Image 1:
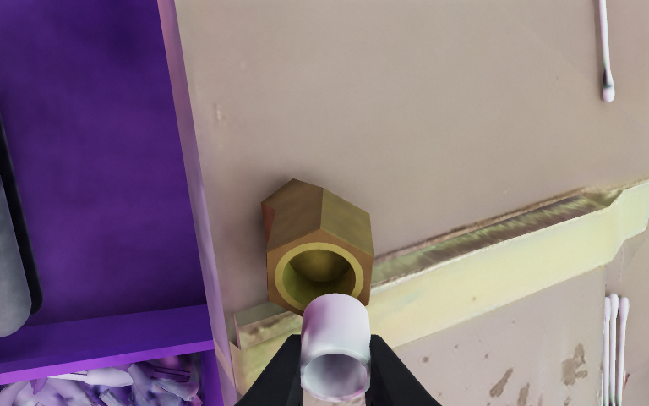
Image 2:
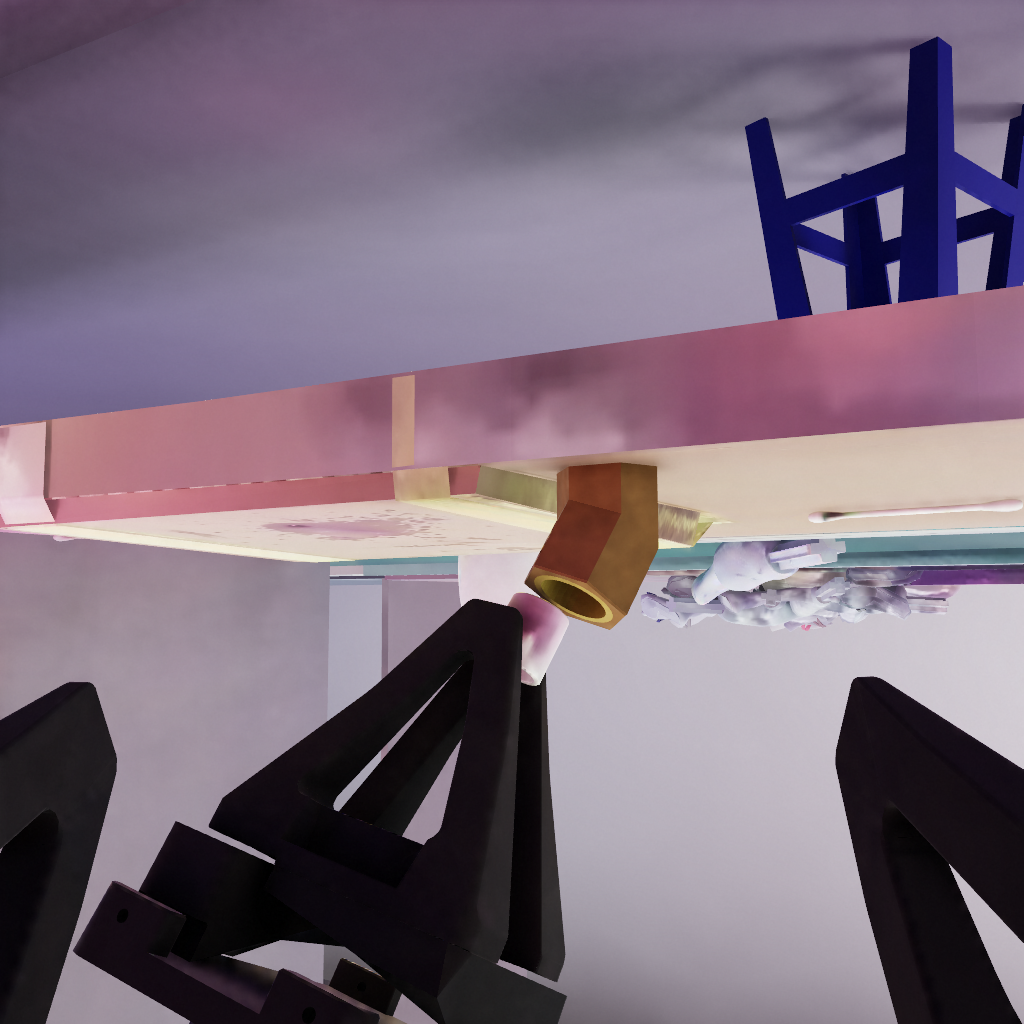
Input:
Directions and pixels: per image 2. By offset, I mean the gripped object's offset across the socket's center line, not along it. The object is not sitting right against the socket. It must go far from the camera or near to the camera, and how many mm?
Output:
Near to the camera, by 8 mm.

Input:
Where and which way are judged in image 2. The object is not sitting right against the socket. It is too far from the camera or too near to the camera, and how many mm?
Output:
Too far from the camera, by 8 mm.

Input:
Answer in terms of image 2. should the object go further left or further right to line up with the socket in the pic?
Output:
further right

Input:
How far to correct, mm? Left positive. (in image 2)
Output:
-6 mm
